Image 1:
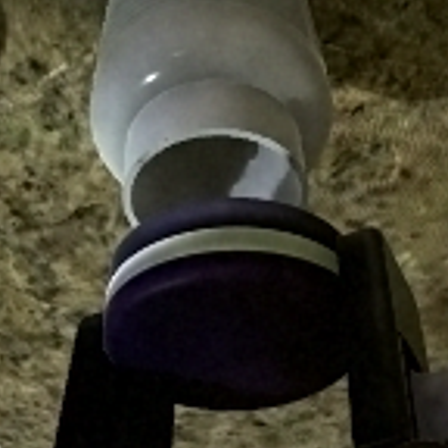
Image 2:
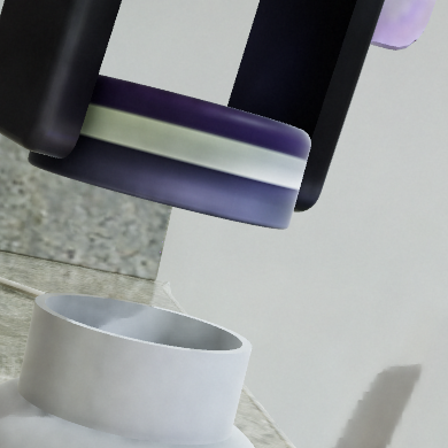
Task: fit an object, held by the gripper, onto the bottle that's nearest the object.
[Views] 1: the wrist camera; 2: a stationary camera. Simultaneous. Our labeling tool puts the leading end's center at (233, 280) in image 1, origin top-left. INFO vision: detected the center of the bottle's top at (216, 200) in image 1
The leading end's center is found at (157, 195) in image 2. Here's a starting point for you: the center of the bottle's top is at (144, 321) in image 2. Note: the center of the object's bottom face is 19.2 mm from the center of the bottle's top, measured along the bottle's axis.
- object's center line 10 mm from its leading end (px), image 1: (235, 331)
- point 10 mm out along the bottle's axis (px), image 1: (218, 241)
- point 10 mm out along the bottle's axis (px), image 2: (158, 258)
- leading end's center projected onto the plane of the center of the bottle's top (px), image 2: (130, 319)
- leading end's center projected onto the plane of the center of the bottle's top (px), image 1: (227, 198)
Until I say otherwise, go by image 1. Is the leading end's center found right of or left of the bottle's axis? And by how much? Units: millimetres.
right, 2 mm
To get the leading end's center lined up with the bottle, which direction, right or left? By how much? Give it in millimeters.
left, 2 mm
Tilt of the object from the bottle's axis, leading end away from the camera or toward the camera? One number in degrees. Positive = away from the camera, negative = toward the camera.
-0.6
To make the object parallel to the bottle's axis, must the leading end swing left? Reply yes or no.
yes
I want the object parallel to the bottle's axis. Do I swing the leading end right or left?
left
